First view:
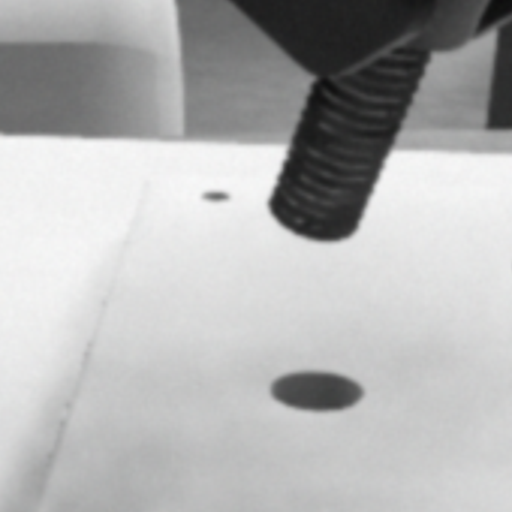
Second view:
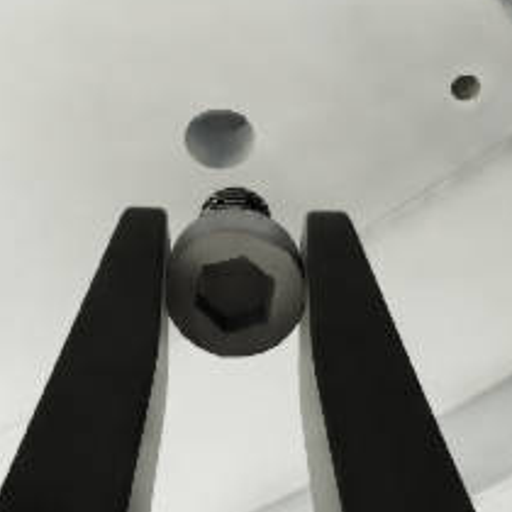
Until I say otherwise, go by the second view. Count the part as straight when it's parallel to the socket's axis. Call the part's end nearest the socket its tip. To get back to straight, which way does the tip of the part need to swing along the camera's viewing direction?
Toward the camera
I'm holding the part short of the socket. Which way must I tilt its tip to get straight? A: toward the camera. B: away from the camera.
A
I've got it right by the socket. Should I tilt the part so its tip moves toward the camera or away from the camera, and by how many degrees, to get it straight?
Tip toward the camera, 21°
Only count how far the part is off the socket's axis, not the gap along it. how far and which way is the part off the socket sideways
2.1 mm right
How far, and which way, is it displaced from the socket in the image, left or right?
2.1 mm right
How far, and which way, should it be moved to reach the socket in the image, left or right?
2.1 mm left
